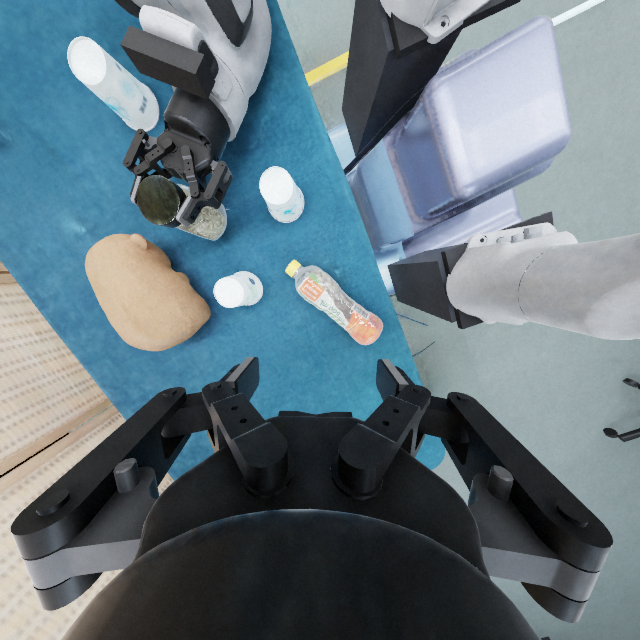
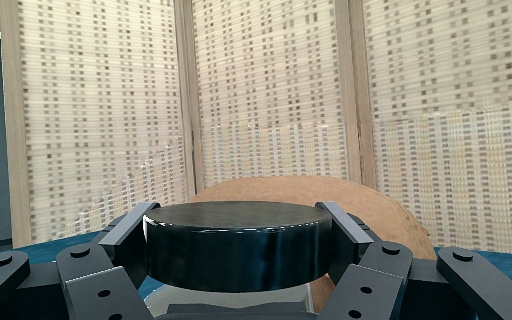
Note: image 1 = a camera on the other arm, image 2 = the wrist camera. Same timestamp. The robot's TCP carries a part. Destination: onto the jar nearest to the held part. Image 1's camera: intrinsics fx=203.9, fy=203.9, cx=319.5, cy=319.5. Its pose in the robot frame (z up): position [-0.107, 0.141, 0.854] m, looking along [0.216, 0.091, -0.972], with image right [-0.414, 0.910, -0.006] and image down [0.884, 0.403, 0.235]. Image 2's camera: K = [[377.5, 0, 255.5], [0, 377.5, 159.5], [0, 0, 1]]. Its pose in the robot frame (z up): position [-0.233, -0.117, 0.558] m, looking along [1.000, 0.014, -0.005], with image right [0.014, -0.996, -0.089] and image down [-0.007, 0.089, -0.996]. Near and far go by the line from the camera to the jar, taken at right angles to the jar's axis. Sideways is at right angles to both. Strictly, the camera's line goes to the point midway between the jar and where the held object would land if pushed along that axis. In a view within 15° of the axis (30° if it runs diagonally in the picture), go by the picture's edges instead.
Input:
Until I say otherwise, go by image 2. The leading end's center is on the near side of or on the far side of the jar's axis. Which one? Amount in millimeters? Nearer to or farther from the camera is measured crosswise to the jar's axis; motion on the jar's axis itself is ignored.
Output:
far side, 2.6 mm
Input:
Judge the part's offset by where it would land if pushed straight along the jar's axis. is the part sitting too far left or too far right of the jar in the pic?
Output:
too far right
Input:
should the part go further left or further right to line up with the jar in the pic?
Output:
further left
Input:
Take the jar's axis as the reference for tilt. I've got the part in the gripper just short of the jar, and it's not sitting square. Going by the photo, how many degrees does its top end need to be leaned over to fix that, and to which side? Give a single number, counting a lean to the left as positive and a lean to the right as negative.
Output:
5°
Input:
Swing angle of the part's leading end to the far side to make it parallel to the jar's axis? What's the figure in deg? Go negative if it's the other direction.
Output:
-1
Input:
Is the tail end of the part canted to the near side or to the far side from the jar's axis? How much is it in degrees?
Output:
near side, 1 degree
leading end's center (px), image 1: (167, 204)
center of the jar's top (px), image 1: (175, 206)
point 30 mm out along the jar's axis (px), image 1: (160, 199)
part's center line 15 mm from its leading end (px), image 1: (159, 201)
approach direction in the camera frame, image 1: [0.01, -0.23, 0.97]
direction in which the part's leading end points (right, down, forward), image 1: [0.09, -0.19, 0.98]
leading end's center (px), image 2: (238, 260)
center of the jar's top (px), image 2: (227, 290)
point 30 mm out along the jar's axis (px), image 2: (219, 203)
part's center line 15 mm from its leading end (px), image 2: (238, 217)
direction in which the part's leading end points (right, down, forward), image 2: [0.00, 1.00, 0.01]
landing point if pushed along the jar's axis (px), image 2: (240, 286)
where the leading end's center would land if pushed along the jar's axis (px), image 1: (172, 206)
